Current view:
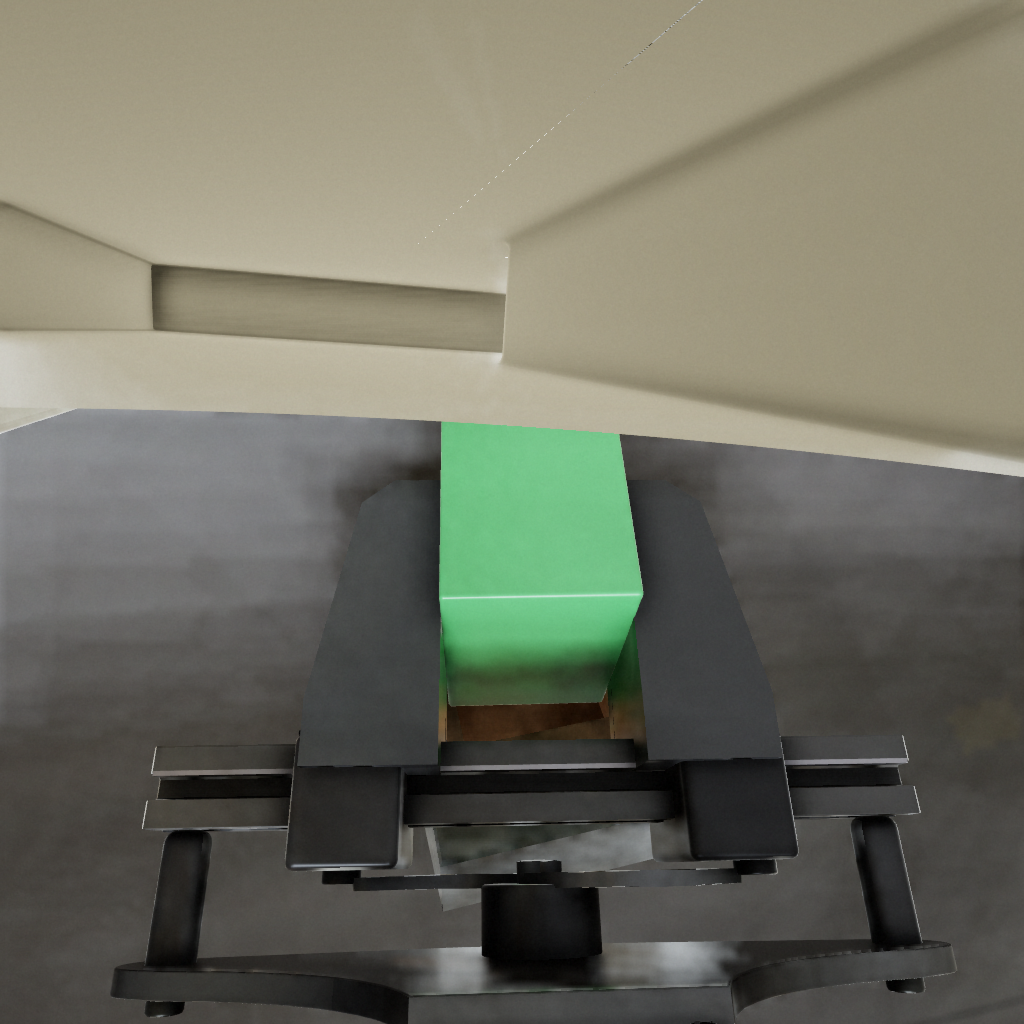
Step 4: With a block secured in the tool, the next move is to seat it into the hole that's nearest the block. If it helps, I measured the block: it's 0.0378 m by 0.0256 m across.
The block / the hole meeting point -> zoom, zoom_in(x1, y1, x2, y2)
zoom_in(250, 290, 790, 830)
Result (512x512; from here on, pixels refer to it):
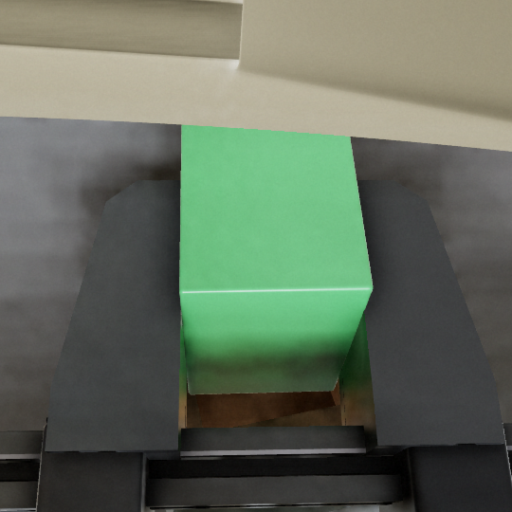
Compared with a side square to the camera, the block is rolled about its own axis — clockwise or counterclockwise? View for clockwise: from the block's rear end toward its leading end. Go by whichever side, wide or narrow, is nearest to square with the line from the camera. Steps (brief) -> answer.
Across its leading end, its midline runs from (188, 297) to (323, 295)
Square to the camera, that would run from (189, 289) to (324, 303)
So it's rolled about 8° counterclockwise
So: counterclockwise
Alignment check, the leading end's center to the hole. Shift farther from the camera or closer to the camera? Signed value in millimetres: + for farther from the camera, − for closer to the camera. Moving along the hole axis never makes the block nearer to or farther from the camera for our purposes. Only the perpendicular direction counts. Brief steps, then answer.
Leading end at (256, 296), hole at (254, 324)
Gap along the axis ≈ 13.1 mm
Pushed straight in, it lands at (253, 334)
Its miss has a component of 10.1 px closer to the camera
Scale that way ≈ 4.18 px/mm
Offset = 10.1 / 4.18 = 2.4 mm
So: 2.4
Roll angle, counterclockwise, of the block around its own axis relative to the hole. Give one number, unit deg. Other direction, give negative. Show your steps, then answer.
Across its leading end, its midline runs from (188, 297) to (323, 295)
Matched to the hole, that would run from (190, 309) to (321, 283)
So it's rolled about 11° clockwise
So: -11
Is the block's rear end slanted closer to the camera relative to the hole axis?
yes
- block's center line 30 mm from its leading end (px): (265, 208)
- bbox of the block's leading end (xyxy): [188, 212, 334, 395]
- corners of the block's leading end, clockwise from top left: (189, 214), (314, 212), (334, 391), (188, 395)
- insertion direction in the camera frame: [-0.05, 0.67, 0.74]
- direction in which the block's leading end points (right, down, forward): [-0.04, 0.56, 0.83]
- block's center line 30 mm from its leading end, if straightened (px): (267, 186)
